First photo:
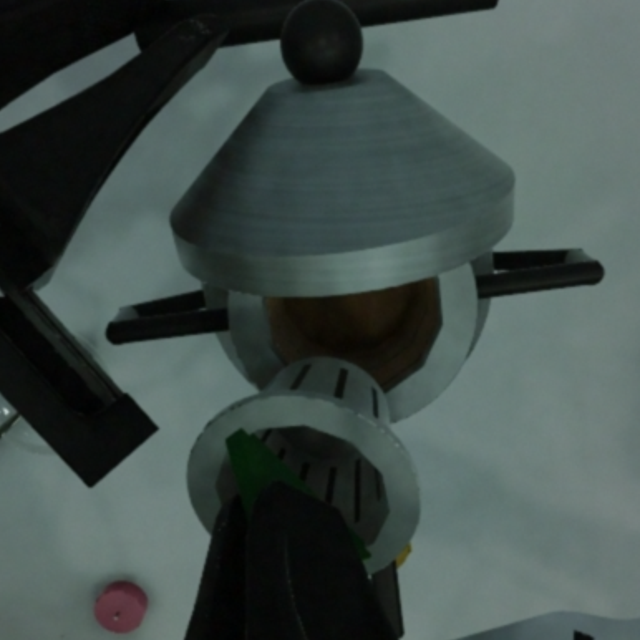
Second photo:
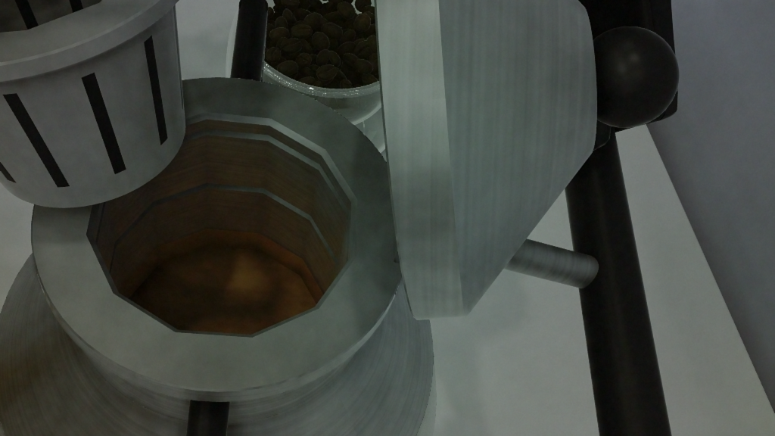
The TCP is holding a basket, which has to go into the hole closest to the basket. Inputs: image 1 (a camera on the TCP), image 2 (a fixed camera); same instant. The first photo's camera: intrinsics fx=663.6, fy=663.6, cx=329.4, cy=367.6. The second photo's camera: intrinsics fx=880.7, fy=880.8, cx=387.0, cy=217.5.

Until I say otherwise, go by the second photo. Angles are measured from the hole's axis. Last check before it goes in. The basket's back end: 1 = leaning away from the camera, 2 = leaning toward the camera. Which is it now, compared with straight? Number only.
1

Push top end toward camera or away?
toward

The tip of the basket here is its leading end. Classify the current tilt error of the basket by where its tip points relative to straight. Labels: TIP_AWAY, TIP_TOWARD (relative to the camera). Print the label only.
TIP_TOWARD

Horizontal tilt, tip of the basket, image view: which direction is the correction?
Left

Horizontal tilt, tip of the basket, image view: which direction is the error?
Right

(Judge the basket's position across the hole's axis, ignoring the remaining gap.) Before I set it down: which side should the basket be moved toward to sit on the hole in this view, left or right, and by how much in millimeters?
Right, 23 millimeters

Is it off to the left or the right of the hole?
left

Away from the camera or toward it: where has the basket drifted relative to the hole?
Away from it

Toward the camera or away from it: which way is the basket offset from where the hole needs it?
Away

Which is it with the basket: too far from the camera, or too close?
Too far from the camera, 15 mm.
